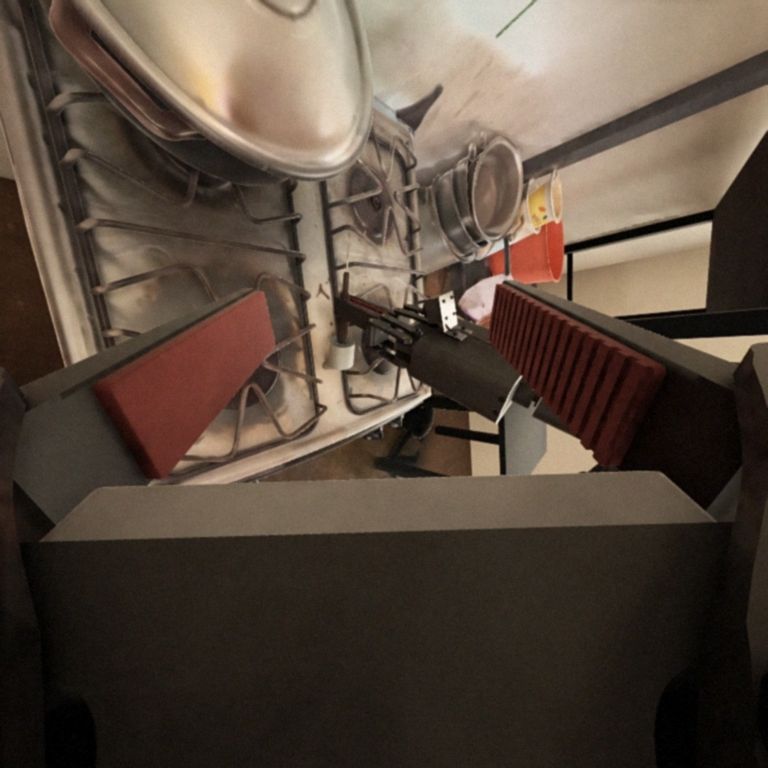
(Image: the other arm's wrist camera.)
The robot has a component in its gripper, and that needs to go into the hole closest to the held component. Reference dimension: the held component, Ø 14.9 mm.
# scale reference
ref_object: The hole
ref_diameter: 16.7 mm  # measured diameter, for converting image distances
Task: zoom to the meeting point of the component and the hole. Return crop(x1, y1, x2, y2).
crop(310, 280, 410, 380)
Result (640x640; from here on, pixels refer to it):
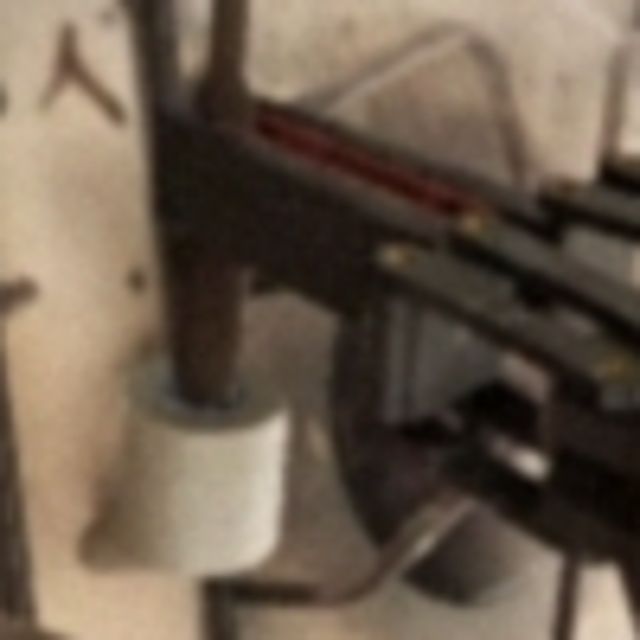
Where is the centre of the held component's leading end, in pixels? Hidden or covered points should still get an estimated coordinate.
(204, 396)
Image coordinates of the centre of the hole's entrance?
(205, 391)
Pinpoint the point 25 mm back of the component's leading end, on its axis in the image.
(211, 291)
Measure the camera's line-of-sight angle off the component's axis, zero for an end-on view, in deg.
59 degrees
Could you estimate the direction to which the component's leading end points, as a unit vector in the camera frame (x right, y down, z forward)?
[-0.15, 0.78, 0.61]
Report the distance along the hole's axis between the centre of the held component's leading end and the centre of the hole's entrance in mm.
0.3 mm
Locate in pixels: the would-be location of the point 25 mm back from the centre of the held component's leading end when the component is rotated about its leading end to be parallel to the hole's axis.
(210, 291)
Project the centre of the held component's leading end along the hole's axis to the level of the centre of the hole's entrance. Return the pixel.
(204, 397)
